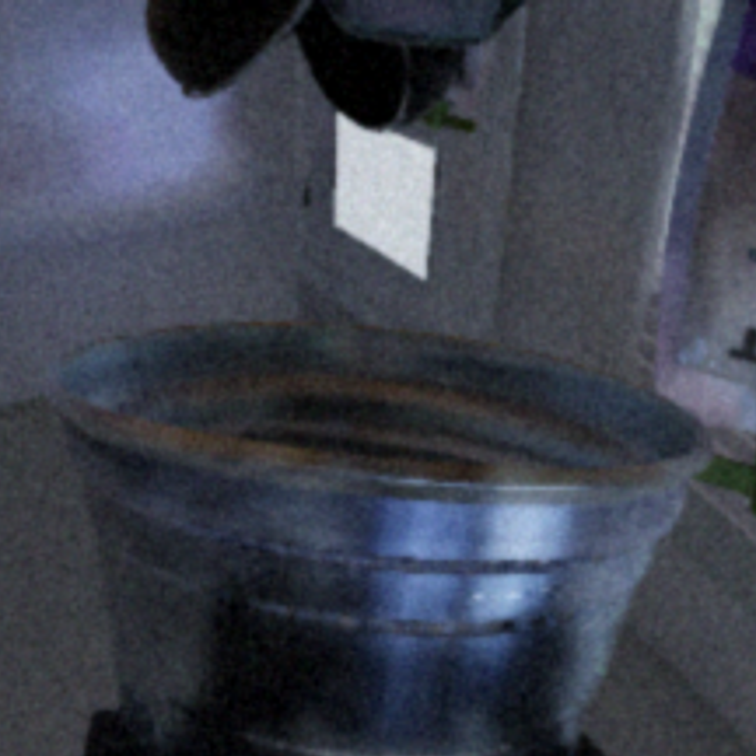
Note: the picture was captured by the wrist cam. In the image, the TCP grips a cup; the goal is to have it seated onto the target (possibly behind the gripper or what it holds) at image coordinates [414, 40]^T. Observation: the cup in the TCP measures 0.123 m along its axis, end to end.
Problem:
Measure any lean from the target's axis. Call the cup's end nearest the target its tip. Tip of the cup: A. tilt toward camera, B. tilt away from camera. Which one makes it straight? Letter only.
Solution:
A
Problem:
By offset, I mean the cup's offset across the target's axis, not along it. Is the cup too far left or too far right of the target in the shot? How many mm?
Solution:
Left, 2 mm
